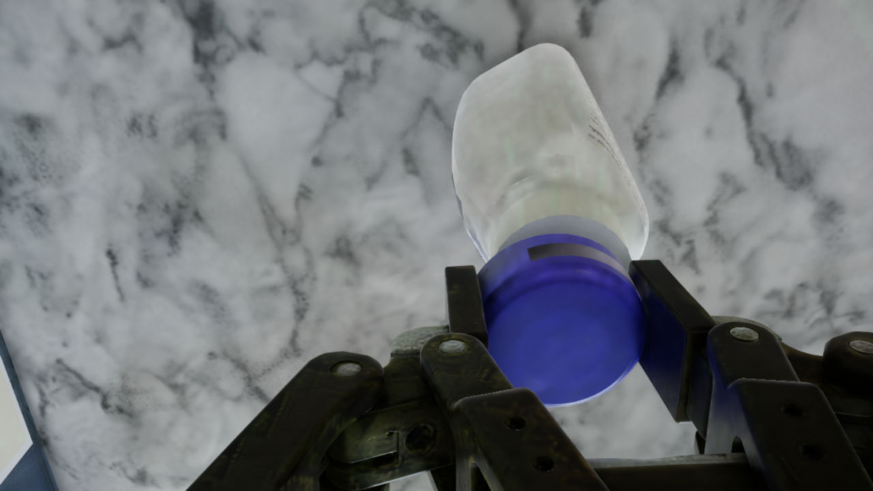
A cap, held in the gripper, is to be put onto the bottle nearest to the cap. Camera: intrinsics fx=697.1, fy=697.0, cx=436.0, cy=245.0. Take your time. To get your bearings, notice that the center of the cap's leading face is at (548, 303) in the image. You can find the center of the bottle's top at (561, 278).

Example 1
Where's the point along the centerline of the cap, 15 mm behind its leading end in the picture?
(559, 339)
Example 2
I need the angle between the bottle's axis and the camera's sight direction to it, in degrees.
30°
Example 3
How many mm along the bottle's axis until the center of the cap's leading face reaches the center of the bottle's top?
10 mm
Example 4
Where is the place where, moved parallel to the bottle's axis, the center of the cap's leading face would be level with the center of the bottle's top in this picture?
(546, 282)
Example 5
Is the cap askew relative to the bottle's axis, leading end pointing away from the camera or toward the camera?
Toward
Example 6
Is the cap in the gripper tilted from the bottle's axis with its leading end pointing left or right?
Left
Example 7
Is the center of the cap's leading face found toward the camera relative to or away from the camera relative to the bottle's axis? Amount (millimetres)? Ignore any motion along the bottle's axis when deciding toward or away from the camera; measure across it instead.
0 mm
